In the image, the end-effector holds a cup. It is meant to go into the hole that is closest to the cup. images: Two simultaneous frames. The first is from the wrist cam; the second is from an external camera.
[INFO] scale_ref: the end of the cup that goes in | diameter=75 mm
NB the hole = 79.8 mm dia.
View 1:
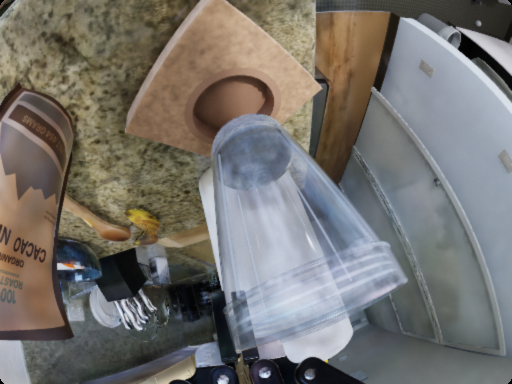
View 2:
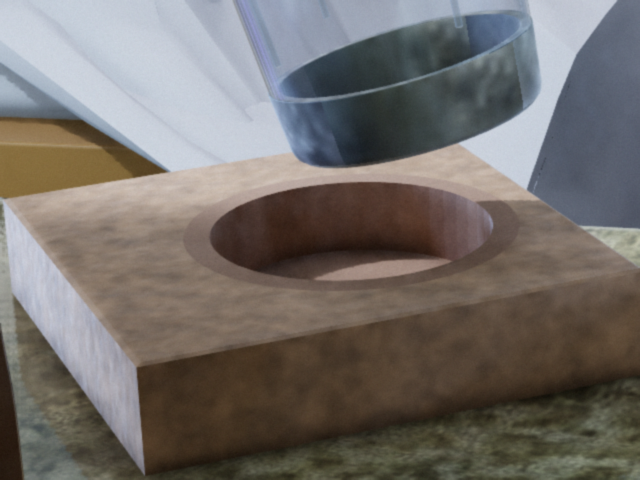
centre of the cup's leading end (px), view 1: [249, 146]
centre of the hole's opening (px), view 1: [234, 111]
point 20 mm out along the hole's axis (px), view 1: [240, 125]
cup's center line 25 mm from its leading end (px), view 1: [256, 162]
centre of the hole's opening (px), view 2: [350, 228]
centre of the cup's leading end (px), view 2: [419, 125]
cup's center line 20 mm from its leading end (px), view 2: [399, 57]
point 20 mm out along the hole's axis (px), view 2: [347, 161]
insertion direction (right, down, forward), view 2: [0.05, 0.94, 0.35]
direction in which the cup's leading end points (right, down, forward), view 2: [0.27, 0.92, 0.27]
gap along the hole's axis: 31 mm
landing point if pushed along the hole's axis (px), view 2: [422, 229]
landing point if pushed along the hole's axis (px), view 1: [240, 124]
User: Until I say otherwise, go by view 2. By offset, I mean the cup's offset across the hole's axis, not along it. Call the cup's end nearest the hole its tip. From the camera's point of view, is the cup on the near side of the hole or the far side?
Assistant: The near side.
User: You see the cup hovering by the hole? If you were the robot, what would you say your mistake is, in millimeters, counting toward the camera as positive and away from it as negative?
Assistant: +3 mm
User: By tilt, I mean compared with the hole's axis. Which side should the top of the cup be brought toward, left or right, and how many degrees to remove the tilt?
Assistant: Right, 13°
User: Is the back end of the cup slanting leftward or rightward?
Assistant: It slants leftward.
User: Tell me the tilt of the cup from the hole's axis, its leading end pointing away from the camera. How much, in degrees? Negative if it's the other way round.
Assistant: -4
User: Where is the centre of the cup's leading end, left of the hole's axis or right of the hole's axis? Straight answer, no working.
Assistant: right
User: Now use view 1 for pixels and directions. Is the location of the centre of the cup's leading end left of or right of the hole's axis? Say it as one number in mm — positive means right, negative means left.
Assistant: 1
